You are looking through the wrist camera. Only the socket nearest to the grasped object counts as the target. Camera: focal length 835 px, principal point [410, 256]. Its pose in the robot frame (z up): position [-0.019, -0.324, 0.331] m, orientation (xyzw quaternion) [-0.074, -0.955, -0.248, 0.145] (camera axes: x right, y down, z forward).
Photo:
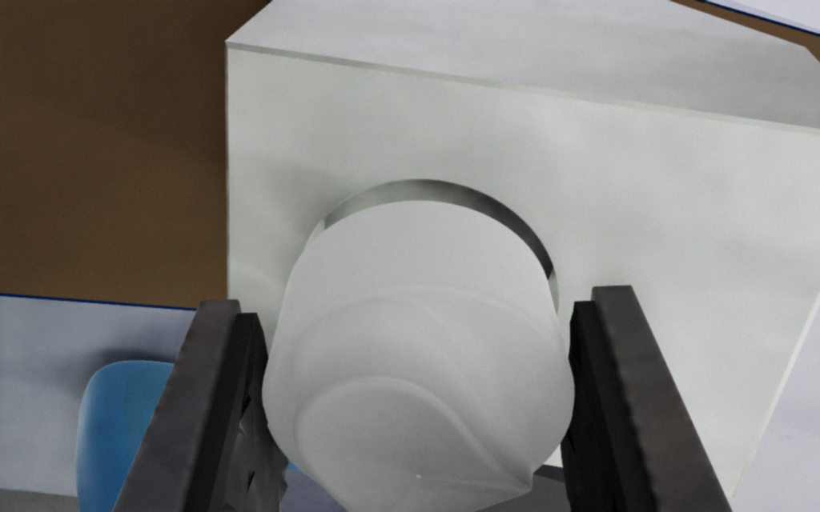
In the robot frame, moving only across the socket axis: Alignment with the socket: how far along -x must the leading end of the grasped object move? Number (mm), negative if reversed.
-0.6

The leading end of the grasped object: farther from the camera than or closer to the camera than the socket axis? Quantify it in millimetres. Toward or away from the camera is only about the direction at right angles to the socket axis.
closer, 5.1 mm

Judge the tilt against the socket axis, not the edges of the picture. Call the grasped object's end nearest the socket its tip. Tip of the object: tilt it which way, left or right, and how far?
9° to the right

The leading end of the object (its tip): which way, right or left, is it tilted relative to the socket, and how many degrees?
Left, 9°

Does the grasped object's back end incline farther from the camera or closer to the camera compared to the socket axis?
farther

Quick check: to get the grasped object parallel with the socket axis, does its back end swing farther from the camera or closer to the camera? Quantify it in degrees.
closer, 3°

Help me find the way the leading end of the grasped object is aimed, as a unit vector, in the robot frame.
[-0.32, -0.09, -0.94]

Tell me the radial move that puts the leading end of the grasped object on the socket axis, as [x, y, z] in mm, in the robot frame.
[0.6, 5.1, -0.3]

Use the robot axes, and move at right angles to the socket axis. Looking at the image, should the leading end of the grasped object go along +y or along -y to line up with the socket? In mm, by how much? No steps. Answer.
+y, 5.1 mm
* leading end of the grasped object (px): [417, 313]
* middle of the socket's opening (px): [425, 298]
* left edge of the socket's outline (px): [298, 268]
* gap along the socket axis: 11.3 mm
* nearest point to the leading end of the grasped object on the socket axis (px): [414, 348]
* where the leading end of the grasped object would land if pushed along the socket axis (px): [429, 265]
